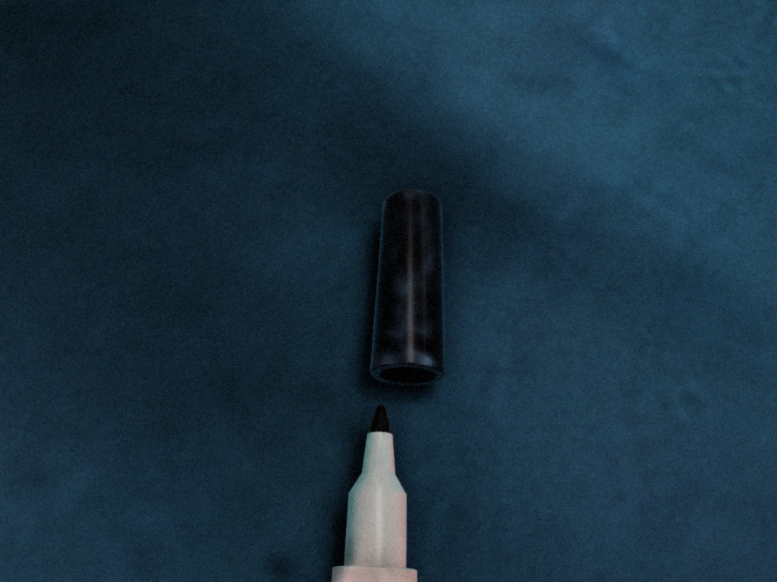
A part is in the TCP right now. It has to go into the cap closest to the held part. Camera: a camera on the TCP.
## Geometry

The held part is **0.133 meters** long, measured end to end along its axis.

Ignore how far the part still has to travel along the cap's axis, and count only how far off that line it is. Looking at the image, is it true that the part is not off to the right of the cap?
Yes
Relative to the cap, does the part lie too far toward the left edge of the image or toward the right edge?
It lies too far toward the left edge.
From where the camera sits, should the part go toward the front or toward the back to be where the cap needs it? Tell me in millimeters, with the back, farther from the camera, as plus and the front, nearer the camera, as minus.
+4.0 mm
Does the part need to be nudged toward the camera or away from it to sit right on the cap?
Away from it
